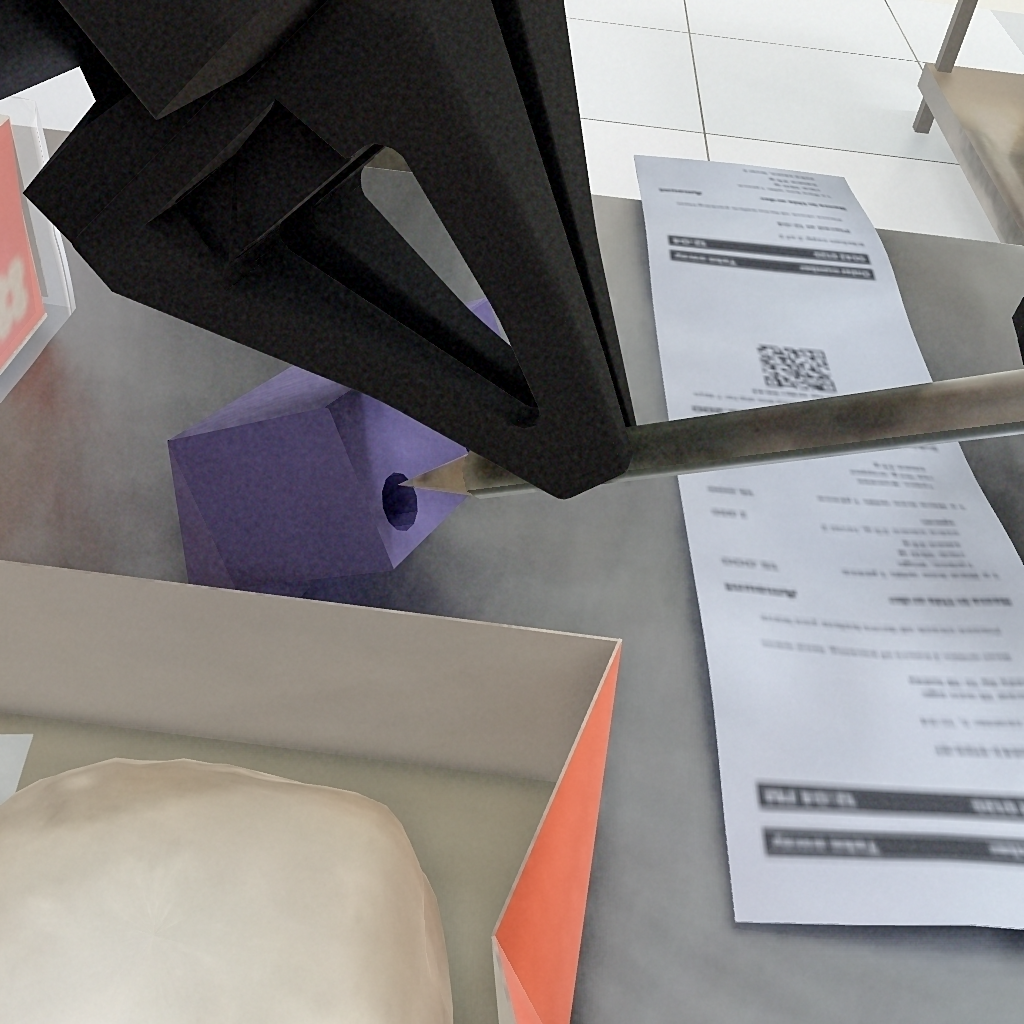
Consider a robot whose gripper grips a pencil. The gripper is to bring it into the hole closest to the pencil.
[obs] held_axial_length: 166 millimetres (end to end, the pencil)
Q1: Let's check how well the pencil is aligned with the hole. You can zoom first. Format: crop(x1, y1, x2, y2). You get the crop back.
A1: crop(330, 380, 540, 590)
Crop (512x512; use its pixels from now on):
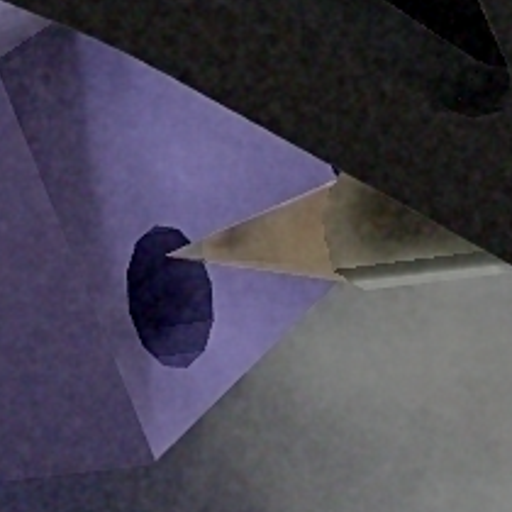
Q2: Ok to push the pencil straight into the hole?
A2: No. Move the pencil 3 mm toward the bottom of the picture and 2 mm to the far side. Then slide it straight in.
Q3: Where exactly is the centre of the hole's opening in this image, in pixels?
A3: (171, 296)
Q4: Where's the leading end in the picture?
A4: (164, 255)
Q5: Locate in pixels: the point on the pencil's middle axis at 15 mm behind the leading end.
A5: (339, 232)
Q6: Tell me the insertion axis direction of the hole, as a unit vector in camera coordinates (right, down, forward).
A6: [-0.86, 0.12, 0.50]
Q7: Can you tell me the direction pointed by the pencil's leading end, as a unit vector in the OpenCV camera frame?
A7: [-0.86, 0.10, 0.50]
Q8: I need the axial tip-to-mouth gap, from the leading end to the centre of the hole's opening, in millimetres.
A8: 1 mm
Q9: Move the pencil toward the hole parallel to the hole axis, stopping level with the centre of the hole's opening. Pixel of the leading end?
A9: (152, 257)
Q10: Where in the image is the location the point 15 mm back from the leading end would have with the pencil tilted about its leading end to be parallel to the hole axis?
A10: (338, 227)
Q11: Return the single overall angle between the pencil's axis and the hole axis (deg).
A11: 1 deg
